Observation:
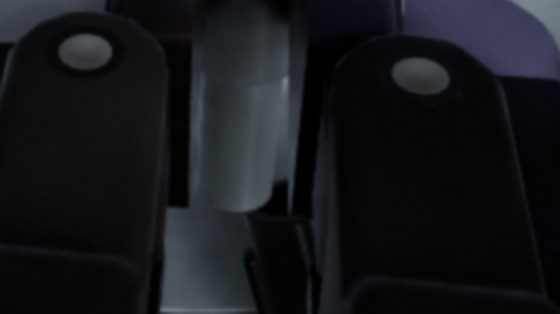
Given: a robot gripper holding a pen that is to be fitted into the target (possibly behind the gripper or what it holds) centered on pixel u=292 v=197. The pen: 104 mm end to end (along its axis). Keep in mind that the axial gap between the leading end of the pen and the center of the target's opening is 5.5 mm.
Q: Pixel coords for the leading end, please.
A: (233, 187)
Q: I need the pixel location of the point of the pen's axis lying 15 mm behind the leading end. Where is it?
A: (242, 79)
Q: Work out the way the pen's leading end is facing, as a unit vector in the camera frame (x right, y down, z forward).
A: [0.02, 0.85, 0.52]
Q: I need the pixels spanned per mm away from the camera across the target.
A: 3.7
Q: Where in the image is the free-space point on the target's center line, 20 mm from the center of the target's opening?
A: (252, 44)
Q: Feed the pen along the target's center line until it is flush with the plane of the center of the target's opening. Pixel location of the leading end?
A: (245, 230)
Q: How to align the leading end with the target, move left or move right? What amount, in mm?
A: 6 mm right
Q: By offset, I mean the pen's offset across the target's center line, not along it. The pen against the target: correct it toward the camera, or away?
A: away
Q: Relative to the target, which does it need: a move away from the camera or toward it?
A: away
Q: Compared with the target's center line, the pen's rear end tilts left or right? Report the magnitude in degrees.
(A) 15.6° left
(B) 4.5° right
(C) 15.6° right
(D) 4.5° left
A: C
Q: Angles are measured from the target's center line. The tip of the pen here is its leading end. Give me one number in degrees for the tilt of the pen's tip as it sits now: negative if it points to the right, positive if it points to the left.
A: +15.6°
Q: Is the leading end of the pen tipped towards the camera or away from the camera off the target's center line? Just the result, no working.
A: Away
